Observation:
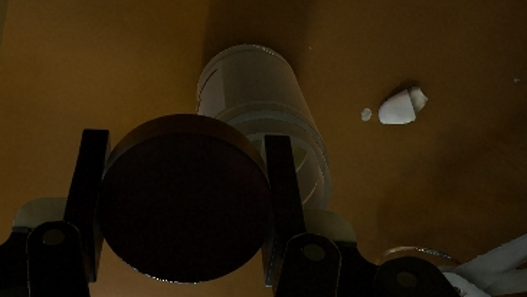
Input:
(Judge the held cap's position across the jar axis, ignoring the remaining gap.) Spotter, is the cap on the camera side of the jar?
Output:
Yes
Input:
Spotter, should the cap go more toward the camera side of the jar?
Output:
No
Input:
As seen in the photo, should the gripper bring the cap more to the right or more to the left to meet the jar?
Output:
It should bring it more to the right.
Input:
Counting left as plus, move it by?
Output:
-22.5 mm
